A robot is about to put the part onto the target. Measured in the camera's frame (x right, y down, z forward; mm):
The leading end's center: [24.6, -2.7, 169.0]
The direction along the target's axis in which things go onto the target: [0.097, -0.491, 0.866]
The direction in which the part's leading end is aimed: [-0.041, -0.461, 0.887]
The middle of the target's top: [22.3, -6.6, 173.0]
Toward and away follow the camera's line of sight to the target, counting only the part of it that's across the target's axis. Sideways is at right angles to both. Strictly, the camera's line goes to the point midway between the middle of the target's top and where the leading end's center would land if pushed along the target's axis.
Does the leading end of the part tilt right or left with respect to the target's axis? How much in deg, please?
Left, 8 degrees

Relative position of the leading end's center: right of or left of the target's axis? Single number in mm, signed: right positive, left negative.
+2.7

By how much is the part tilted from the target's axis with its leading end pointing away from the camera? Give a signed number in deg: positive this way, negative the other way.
+1

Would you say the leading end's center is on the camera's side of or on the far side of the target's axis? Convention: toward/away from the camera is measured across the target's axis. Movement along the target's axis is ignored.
Far side
